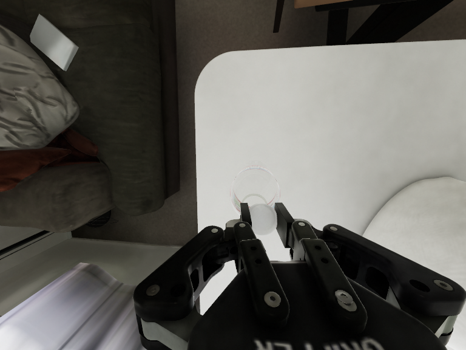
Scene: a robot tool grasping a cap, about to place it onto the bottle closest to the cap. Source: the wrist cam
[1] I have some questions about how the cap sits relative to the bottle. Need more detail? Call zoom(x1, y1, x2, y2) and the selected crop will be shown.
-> zoom(210, 160, 310, 260)
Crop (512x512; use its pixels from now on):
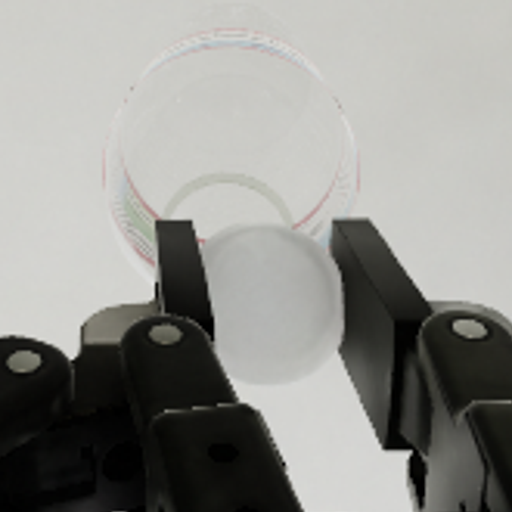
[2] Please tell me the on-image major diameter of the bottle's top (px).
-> 119 px
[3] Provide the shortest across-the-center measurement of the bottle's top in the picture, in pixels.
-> 110 px
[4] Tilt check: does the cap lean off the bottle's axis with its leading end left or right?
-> left
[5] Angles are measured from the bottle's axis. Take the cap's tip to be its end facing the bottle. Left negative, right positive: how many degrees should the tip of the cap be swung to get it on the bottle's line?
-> 8°
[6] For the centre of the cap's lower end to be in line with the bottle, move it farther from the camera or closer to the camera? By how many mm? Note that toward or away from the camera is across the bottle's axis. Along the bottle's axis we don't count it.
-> closer, 5 mm
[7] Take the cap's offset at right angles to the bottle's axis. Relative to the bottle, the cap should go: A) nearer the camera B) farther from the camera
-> A
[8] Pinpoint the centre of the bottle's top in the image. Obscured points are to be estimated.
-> (226, 259)
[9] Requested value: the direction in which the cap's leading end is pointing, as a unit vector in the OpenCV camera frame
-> [-0.01, 0.13, 0.99]
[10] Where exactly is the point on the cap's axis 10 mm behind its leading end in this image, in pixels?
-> (268, 305)
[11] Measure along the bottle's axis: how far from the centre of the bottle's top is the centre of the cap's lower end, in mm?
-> 6 mm
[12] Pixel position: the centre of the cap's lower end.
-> (258, 298)
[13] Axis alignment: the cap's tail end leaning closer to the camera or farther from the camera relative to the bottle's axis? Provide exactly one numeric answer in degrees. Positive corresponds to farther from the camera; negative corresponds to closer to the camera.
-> -18
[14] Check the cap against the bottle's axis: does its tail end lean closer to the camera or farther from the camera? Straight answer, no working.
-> closer
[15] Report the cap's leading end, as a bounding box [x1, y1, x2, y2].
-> [181, 220, 335, 378]
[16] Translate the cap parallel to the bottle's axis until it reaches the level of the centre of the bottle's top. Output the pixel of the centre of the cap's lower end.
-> (257, 285)
